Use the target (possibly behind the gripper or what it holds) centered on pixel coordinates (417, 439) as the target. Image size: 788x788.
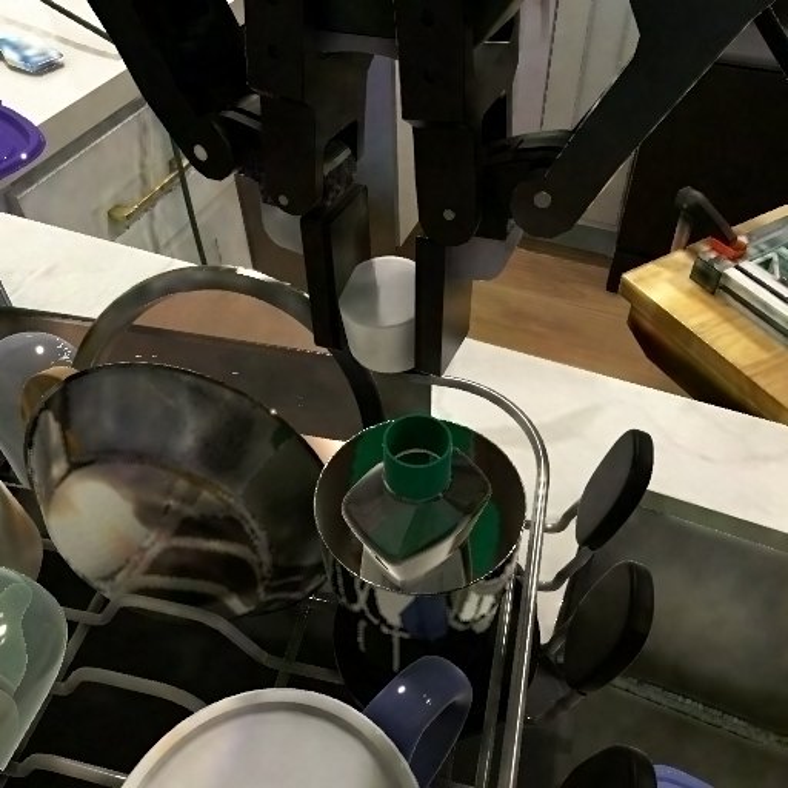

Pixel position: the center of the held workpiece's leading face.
[393, 336]

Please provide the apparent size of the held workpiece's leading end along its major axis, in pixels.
90

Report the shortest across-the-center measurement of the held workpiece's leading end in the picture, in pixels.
71

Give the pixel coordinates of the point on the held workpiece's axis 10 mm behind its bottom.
[388, 311]

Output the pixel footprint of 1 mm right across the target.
3.5

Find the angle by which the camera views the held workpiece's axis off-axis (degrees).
37.9

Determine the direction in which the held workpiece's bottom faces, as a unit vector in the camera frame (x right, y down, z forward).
[0.11, 0.54, 0.83]

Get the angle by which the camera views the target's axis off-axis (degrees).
39.5

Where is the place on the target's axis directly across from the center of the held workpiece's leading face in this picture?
[417, 350]

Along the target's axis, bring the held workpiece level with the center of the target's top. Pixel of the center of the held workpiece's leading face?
[396, 426]

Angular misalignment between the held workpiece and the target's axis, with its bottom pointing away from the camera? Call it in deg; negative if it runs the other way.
10.2

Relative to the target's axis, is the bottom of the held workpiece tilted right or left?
right

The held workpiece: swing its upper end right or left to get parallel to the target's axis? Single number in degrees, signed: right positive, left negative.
4.7

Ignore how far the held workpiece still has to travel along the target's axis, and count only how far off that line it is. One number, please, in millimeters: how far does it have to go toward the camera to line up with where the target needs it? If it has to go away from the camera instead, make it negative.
+5.3 mm

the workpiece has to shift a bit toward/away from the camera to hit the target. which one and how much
toward, 5.3 mm
